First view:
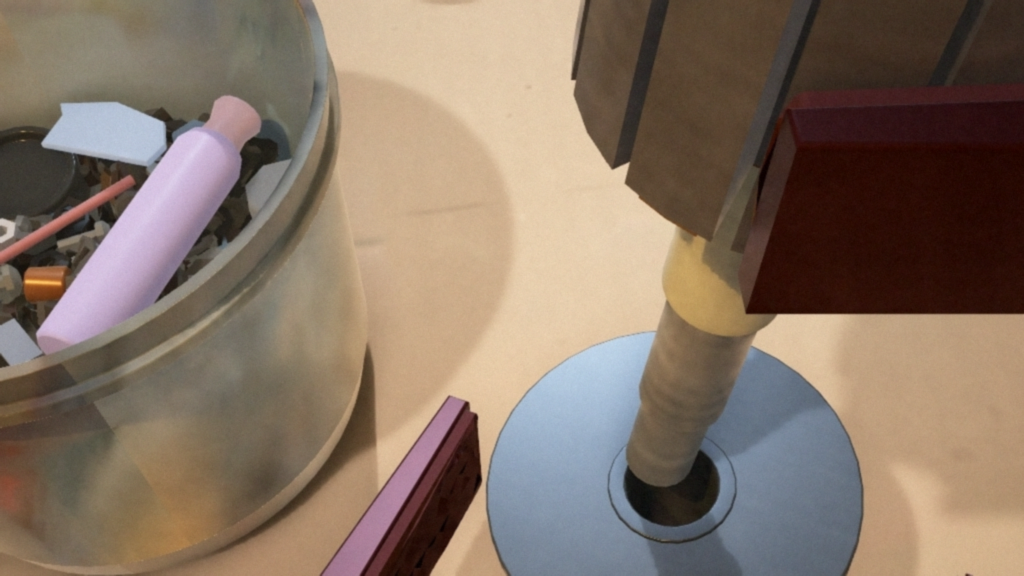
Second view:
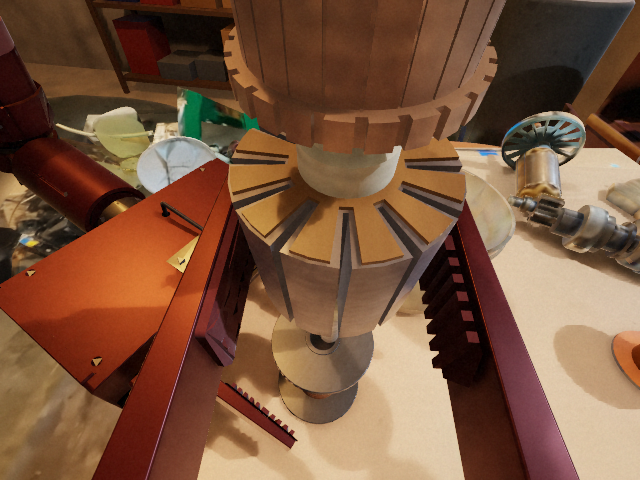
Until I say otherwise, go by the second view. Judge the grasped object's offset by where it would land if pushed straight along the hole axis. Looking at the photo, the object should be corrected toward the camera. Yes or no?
Yes
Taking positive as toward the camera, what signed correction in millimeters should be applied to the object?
+1.8 mm
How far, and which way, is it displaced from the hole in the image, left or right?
3.2 mm right
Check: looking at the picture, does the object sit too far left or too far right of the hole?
Too far right
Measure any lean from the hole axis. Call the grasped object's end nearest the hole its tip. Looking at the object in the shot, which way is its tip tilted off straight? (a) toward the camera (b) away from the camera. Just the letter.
b
